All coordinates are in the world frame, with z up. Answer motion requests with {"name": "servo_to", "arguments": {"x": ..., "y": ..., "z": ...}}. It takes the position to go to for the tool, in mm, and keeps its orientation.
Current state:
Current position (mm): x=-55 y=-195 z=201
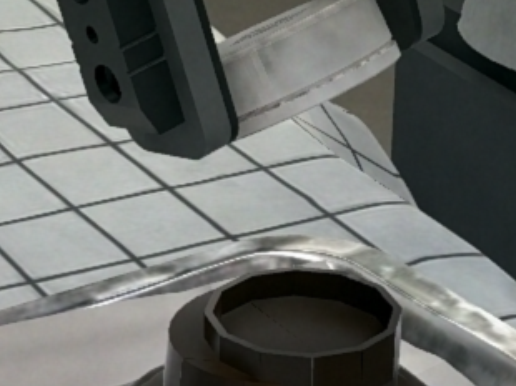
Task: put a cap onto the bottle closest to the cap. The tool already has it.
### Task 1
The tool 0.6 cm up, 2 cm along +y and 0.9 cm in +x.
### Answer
{"name": "servo_to", "arguments": {"x": -46, "y": -175, "z": 207}}
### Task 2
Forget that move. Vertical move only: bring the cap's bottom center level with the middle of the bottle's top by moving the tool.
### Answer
{"name": "servo_to", "arguments": {"x": -55, "y": -195, "z": 166}}
